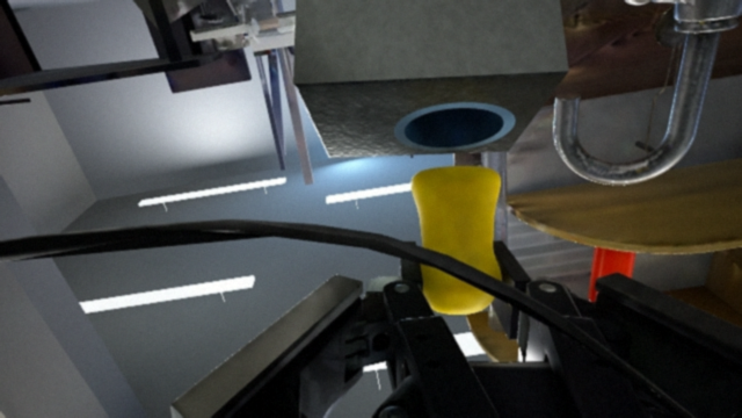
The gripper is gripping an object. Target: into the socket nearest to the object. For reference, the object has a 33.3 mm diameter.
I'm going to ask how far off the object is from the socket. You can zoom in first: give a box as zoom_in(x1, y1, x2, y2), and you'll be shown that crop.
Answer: zoom_in(320, 10, 650, 340)
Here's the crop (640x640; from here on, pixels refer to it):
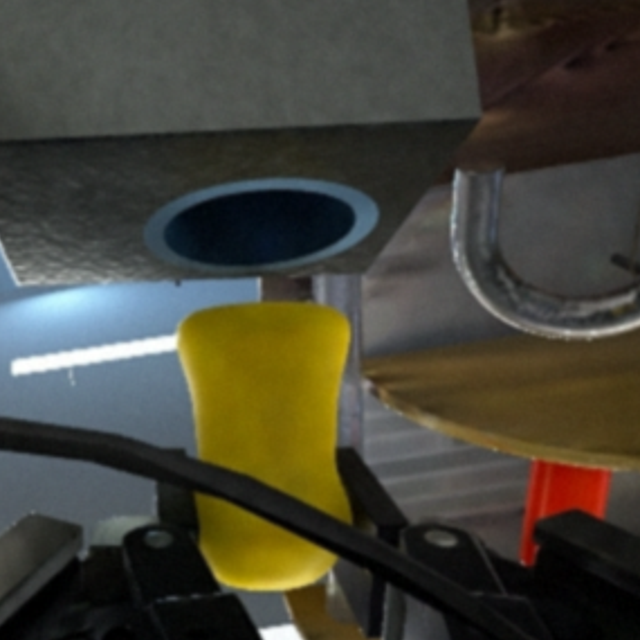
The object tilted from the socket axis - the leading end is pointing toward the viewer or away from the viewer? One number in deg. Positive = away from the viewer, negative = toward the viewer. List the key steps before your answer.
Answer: If it were straight, the object would be seen about 73° from end-on
It's seen about 79° from end-on
Its back end leans 79 - 73 = 6° away from the viewer, so its leading end points toward the viewer
Answer: -6
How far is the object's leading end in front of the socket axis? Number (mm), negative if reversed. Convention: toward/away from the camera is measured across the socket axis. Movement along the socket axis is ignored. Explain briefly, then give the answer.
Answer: Leading end at [260, 318], socket at [256, 231]
Gap along the axis ≈ 11.4 mm
Pushed straight in, it lands at [256, 263]
Its miss has a component of 32.0 px away from the viewer
Scale that way ≈ 1.97 px/mm
Offset = 32.0 / 1.97 = 16.2 mm
Answer: -16.2
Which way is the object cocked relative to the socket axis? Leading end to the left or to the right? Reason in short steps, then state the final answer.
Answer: Leading end at [260, 318]
50 mm back along its center line: [266, 577]
If it were straight, that would be at [275, 579]
The difference has a component of 9.1 px to the left
At about 5.46 px/mm, that's 9.1 / 5.46 = 1.7 mm
Its back end leans asin(1.7 / 50) = 2° that way, so its leading end points to the right
Answer: right
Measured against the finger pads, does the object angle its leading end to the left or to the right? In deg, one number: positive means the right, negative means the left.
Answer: 0
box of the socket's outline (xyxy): [163, 189, 355, 266]
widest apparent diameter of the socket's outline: 193 px
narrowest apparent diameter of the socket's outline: 75 px
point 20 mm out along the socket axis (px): [263, 338]
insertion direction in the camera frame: [-0.01, -0.98, 0.22]
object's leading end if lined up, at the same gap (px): [260, 291]
